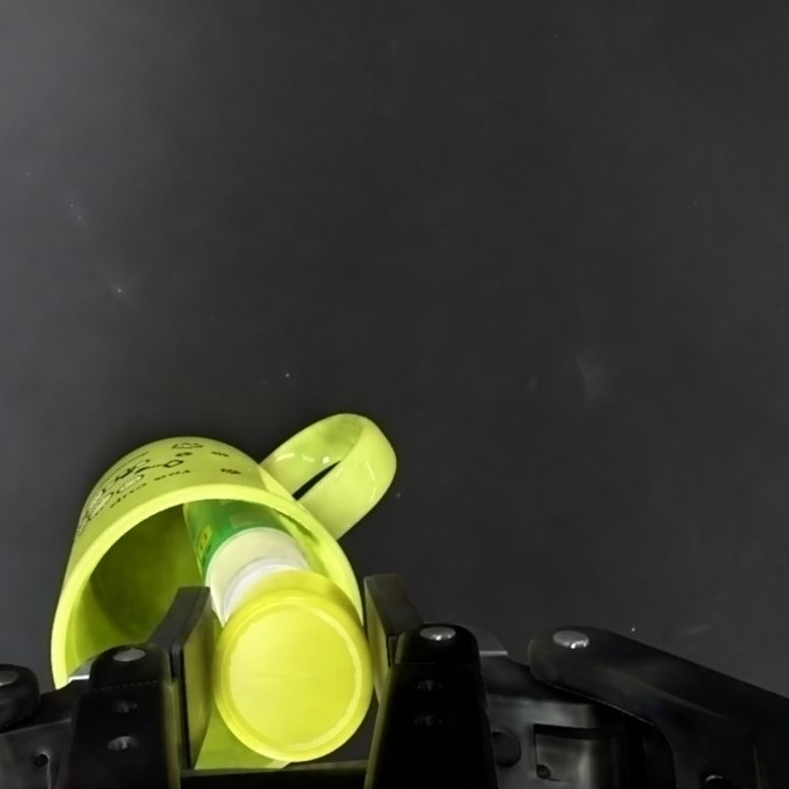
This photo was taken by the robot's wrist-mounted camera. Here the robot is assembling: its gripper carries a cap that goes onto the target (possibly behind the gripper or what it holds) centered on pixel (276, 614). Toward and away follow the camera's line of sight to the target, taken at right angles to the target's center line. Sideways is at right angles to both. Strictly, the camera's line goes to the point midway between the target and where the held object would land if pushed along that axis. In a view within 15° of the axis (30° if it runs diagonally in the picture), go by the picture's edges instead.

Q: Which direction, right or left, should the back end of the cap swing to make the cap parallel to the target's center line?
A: Right
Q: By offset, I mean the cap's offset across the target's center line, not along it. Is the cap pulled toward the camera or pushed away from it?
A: pulled
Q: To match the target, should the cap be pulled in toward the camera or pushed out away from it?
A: Pushed out
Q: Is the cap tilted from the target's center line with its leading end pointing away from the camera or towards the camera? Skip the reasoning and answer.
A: Away
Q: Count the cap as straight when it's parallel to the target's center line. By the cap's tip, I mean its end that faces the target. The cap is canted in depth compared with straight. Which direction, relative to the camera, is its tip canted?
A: Away from the camera
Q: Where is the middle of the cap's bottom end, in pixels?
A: [294, 641]
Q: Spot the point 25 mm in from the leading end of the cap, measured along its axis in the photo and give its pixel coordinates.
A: [292, 669]
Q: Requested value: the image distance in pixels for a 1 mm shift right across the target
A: 4.1
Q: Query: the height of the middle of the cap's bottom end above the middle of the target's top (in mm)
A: 20.1 mm
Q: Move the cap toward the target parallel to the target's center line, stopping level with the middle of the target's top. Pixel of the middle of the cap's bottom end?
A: [276, 607]
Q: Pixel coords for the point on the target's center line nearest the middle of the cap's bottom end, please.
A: [294, 649]
